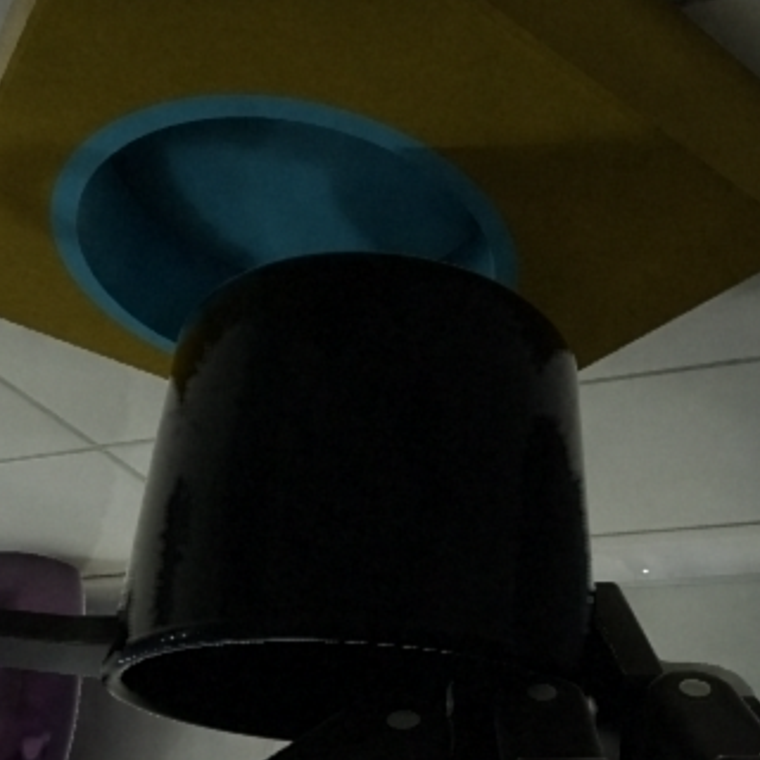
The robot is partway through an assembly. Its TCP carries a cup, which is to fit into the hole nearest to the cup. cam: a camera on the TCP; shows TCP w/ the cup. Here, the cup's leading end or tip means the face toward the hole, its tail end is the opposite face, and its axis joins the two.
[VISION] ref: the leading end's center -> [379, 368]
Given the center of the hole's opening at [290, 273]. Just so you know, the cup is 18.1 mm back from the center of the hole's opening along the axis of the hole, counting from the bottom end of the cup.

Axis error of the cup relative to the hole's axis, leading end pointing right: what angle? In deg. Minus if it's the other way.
-0.3
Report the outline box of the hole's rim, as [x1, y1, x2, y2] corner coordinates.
[76, 117, 493, 379]
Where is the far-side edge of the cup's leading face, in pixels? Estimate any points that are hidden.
[363, 454]
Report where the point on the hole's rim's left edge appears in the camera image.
[79, 246]
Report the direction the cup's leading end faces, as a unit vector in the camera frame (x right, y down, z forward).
[0.04, -0.93, 0.36]
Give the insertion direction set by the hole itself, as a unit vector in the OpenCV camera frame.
[0.05, -0.94, 0.35]
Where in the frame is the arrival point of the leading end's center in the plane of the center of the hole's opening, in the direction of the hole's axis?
[386, 283]
